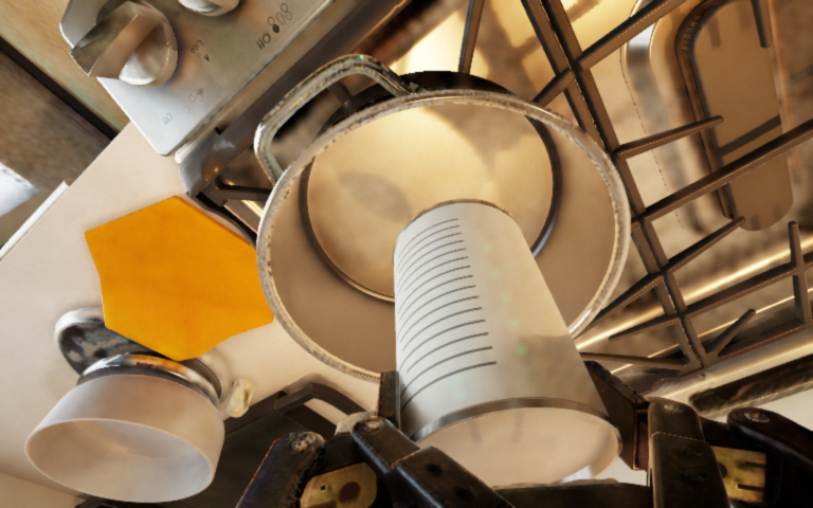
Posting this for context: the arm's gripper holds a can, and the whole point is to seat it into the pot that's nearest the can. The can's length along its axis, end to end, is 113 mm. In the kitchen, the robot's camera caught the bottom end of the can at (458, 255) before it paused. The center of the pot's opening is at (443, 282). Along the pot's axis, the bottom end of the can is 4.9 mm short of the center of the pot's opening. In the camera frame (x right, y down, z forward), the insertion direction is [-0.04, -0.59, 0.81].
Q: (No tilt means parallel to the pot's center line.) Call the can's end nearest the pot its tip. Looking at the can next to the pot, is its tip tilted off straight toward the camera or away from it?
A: Its tip is tilted off toward the camera.
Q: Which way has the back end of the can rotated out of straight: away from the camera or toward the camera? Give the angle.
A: Away from the camera, 3°
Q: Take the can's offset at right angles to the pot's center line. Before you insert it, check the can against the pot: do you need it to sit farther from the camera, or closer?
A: Farther
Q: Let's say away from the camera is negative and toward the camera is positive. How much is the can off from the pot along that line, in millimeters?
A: +21 mm
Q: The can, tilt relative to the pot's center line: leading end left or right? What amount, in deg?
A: Right, 1°
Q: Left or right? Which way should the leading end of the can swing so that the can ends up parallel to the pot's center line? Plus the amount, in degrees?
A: Left, 1°
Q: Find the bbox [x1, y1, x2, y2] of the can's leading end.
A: [392, 198, 524, 301]
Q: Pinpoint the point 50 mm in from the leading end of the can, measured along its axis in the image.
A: (474, 323)
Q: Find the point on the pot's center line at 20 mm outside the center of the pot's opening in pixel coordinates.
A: (447, 304)
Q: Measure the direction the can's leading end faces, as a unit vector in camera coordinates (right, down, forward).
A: [-0.04, -0.62, 0.78]
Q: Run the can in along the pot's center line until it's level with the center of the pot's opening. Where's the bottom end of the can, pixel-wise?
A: (456, 250)
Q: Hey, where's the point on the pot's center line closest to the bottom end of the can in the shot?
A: (444, 287)
